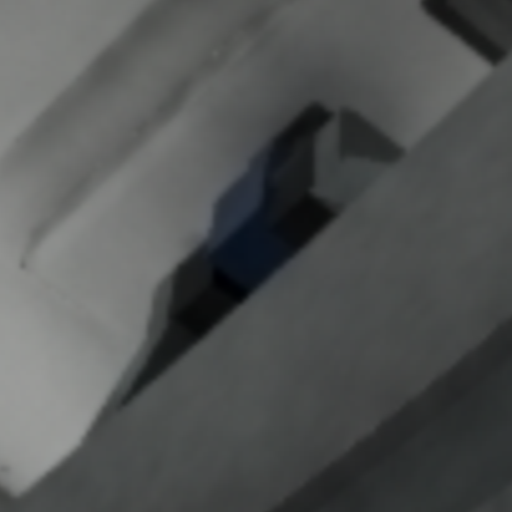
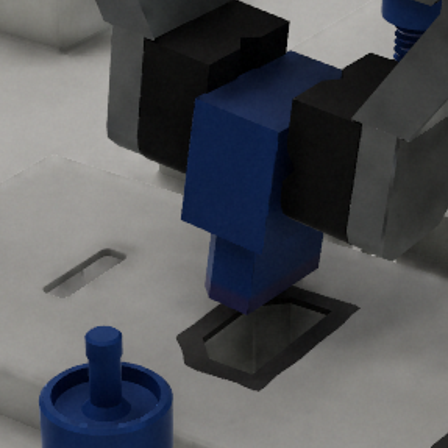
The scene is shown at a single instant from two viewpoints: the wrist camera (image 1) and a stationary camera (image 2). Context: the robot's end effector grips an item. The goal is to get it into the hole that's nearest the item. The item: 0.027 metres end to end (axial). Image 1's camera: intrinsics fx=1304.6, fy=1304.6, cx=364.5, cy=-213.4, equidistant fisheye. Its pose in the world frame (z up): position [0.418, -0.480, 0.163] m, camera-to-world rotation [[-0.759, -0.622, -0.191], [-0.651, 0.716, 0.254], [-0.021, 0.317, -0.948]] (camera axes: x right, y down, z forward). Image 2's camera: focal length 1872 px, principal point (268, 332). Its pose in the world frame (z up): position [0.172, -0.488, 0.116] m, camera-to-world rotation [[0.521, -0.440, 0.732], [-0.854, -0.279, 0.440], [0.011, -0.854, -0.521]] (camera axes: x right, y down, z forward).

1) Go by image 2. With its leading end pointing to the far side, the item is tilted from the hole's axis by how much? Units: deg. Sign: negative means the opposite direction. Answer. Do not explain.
0.2
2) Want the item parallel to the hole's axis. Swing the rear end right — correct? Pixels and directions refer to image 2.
No
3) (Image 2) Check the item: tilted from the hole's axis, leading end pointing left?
Yes
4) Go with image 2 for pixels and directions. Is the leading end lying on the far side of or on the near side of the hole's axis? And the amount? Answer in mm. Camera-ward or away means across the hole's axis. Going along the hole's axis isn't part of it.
Far side, 6.2 mm
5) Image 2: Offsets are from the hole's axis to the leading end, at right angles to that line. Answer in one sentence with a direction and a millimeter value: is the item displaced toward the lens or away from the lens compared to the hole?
It is displaced 6.2 mm away from the lens.
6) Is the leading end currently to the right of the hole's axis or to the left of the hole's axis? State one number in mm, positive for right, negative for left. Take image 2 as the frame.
-0.3
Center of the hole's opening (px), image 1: (340, 173)
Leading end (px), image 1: (299, 183)
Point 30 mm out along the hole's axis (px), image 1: (331, 296)
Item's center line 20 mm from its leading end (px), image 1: (293, 251)
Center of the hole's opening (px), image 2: (260, 330)
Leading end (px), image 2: (258, 279)
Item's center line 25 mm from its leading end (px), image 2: (283, 102)
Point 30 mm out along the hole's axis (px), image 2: (262, 113)
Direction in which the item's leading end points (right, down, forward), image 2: [-0.12, 0.85, 0.52]
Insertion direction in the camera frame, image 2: [-0.01, 0.85, 0.52]
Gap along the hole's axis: 3.8 mm
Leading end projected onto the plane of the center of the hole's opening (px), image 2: (257, 305)
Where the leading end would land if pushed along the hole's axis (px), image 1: (300, 169)
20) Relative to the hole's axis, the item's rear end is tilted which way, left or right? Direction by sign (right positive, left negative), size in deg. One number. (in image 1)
0.7
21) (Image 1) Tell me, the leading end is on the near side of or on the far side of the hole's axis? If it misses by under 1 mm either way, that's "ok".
ok
